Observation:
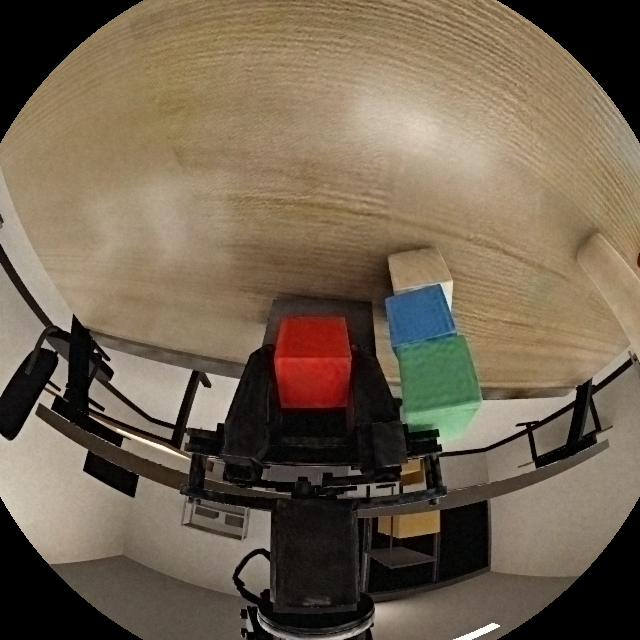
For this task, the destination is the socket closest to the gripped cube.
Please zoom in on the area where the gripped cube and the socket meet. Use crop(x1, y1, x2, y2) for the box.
crop(230, 300, 390, 460)
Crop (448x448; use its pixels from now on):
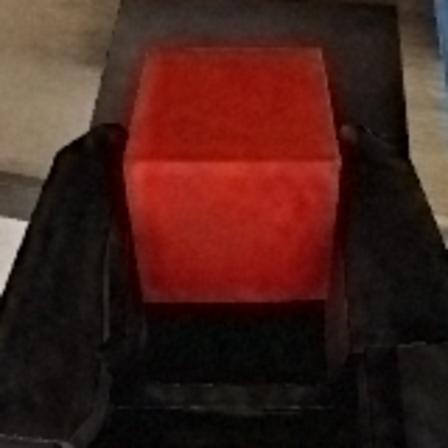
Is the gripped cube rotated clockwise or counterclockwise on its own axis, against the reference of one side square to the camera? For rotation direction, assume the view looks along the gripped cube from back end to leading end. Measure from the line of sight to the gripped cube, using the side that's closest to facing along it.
clockwise
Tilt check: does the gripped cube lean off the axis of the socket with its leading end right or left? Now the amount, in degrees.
4 deg left
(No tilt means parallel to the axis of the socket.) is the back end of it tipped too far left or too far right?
right
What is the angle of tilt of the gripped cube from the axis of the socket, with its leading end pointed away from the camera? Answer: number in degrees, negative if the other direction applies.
-19
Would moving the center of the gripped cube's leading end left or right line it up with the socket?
left
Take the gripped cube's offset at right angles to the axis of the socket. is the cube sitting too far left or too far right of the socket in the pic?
too far right
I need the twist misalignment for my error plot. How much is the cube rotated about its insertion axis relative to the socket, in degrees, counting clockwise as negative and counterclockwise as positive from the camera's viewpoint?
5°
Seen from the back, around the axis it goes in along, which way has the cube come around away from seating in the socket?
Counterclockwise
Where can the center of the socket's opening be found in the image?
(194, 257)
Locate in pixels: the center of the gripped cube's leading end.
(234, 237)
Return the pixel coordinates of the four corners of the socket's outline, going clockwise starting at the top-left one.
(117, 172), (293, 180), (286, 352), (87, 337)
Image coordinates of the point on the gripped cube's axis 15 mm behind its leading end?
(230, 170)
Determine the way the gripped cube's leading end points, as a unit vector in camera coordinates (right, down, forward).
[0.03, 0.86, 0.51]
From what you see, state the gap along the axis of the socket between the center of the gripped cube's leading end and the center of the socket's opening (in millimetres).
7
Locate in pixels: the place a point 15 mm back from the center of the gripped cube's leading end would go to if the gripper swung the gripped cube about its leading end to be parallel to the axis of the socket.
(229, 195)
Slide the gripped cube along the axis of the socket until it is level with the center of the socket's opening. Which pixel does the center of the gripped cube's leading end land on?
(236, 253)
